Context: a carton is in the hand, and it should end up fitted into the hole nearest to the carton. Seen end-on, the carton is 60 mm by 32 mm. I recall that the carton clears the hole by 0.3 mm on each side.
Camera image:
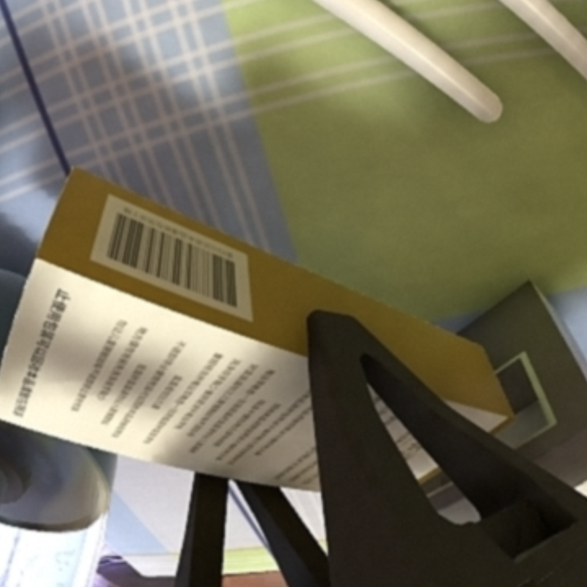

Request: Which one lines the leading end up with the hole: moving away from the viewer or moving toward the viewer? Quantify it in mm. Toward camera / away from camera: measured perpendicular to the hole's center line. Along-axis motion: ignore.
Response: Toward, 5.4 mm
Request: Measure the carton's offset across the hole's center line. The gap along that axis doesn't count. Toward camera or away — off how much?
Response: 5.4 mm away from the camera.
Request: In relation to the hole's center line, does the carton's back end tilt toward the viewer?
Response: Yes
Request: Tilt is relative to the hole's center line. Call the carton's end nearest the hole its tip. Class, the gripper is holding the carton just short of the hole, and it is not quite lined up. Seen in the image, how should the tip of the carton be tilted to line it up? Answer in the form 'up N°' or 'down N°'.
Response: down 14°
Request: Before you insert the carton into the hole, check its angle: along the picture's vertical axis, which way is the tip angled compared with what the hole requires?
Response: Up
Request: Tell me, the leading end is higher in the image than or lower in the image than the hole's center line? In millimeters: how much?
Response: Lower, 4.1 mm
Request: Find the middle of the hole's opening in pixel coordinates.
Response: (464,432)
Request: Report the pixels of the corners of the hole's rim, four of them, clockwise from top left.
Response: (395,437), (520,357), (549,424), (406,504)
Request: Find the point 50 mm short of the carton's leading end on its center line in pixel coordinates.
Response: (329,400)
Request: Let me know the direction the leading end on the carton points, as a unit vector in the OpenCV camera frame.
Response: [0.78, 0.36, 0.51]
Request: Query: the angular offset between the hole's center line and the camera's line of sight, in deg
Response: 42°
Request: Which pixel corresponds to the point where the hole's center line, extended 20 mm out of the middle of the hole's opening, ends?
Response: (433,410)
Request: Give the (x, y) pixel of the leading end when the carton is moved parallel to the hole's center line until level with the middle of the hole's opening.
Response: (449,435)
